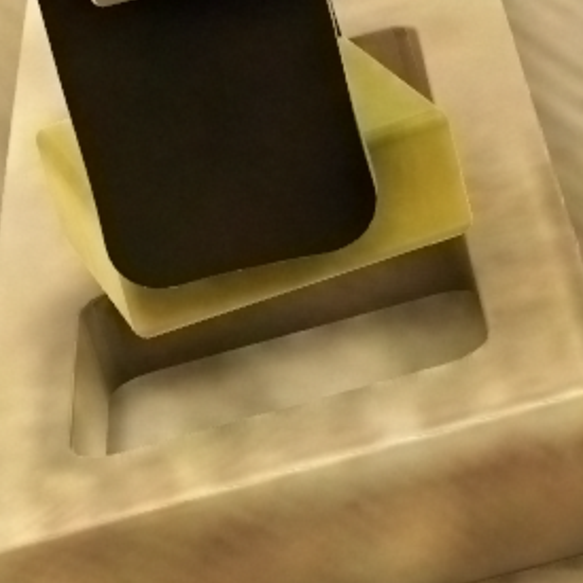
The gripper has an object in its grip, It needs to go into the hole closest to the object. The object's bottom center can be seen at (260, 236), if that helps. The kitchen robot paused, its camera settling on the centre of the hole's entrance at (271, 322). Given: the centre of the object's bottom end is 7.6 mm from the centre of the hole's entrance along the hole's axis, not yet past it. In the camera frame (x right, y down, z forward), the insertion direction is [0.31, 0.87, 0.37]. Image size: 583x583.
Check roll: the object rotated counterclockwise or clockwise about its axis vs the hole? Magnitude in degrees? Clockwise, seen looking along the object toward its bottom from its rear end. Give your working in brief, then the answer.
Across its bottom, its midline runs from (99, 290) to (421, 183)
Matched to the hole, that would run from (95, 276) to (428, 196)
So it's rolled about 14° counterclockwise
=> 14° counterclockwise
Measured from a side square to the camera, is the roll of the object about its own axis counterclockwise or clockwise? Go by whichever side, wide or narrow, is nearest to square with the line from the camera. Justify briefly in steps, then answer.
Across its bottom, its midline runs from (99, 290) to (421, 183)
Square to the camera, that would run from (95, 280) to (427, 192)
So it's rolled about 10° counterclockwise
=> counterclockwise
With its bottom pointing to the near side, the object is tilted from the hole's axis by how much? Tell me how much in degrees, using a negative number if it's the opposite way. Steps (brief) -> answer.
Bottom at (260, 236)
10 mm back along its center line: (232, 129)
If it were straight, that would be at (227, 132)
The difference has a component of 1.5 px to the far side
At about 3.93 px/mm, that's 1.5 / 3.93 = 0.4 mm
Its rear end leans asin(0.4 / 10) = 2° that way, so its bottom points to the near side
=> 2
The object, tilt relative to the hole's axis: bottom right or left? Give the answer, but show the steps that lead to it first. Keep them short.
Bottom at (260, 236)
10 mm back along its center line: (232, 129)
If it were straight, that would be at (227, 132)
The difference has a component of 5.1 px right
At about 11.8 px/mm, that's 5.1 / 11.8 = 0.4 mm
Its rear end leans asin(0.4 / 10) = 2° that way, so its bottom points left
=> left
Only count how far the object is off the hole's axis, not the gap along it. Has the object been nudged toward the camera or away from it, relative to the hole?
Away from it
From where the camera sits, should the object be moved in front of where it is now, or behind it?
in front
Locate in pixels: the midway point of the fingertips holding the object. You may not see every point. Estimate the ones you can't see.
(245, 193)
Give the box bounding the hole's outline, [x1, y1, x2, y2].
[67, 191, 493, 465]
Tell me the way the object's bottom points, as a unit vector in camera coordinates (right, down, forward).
[0.27, 0.90, 0.34]
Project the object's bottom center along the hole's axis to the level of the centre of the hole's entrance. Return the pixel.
(285, 314)
